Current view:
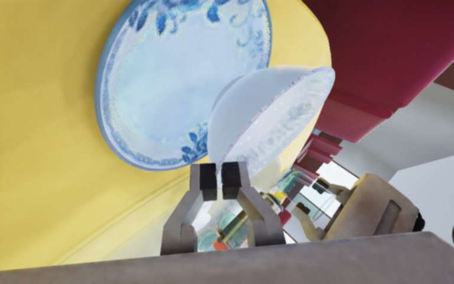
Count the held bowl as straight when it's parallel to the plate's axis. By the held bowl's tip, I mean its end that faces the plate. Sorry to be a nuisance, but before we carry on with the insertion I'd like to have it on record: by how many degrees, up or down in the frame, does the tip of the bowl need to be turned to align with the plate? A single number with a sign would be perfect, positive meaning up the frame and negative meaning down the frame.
-7°
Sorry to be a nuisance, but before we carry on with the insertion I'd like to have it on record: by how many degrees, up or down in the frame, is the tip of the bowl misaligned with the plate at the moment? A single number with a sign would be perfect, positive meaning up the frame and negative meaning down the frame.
+7°
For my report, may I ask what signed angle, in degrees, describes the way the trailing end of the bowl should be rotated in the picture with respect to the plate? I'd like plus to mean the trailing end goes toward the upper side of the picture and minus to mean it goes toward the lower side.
+7°
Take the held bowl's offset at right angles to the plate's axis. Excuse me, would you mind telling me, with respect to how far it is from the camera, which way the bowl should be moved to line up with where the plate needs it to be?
Nearer the camera
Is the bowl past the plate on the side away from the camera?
Yes
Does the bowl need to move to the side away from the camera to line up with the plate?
No
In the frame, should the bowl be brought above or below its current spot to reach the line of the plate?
Below
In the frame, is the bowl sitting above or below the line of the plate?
Above
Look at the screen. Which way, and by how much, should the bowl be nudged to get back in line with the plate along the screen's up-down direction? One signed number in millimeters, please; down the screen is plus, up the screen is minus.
+9.0 mm
